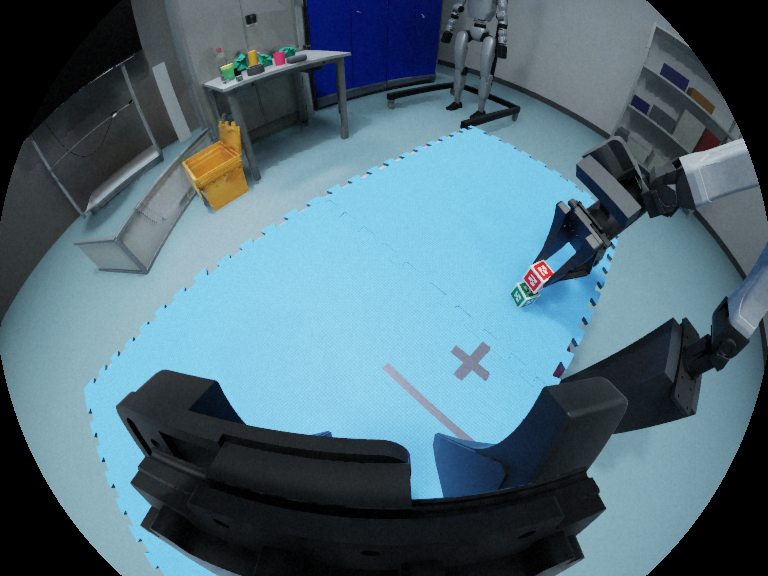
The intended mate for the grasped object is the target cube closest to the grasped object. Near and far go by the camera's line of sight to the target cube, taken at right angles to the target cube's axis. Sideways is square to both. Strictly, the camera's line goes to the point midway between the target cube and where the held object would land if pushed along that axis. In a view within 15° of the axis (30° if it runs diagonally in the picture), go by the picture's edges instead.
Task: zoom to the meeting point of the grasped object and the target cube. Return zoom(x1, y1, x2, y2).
zoom(490, 240, 590, 340)
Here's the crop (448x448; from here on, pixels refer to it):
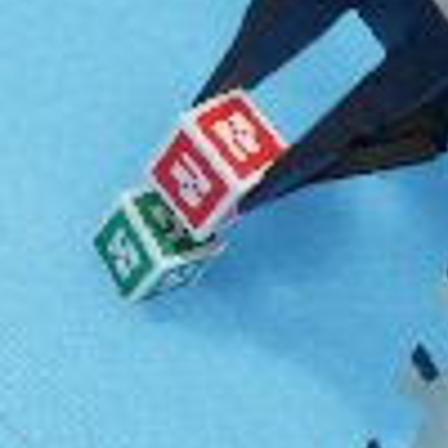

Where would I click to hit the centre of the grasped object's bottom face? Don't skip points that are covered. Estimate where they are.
[198, 189]

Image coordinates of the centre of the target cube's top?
[174, 219]

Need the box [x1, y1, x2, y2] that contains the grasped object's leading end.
[141, 138, 253, 243]

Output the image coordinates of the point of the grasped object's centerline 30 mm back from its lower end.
[236, 140]

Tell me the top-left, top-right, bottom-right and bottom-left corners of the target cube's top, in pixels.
[119, 192], [184, 171], [227, 245], [163, 269]

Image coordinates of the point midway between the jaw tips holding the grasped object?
[212, 169]

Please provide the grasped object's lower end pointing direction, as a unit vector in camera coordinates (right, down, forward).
[0.00, 0.52, 0.85]

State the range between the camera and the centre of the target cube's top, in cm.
45.6 cm

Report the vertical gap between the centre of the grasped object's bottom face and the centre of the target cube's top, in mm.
18 mm

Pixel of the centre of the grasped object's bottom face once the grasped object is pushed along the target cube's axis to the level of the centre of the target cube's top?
[177, 215]

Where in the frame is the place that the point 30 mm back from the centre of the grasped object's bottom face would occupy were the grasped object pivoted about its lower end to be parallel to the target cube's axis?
[236, 141]

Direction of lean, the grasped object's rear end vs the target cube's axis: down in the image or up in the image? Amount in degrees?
Up, 0.5 deg

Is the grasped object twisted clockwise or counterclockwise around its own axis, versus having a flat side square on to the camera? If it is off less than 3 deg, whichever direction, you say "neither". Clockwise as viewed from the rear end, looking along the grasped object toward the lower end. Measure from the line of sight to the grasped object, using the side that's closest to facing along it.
Clockwise

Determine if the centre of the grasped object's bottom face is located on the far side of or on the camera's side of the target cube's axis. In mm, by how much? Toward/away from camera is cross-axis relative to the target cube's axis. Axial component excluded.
Can't tell exactly from this view: somewhere between 0 mm and 10 mm to the far side. A closer look or another angle would help.
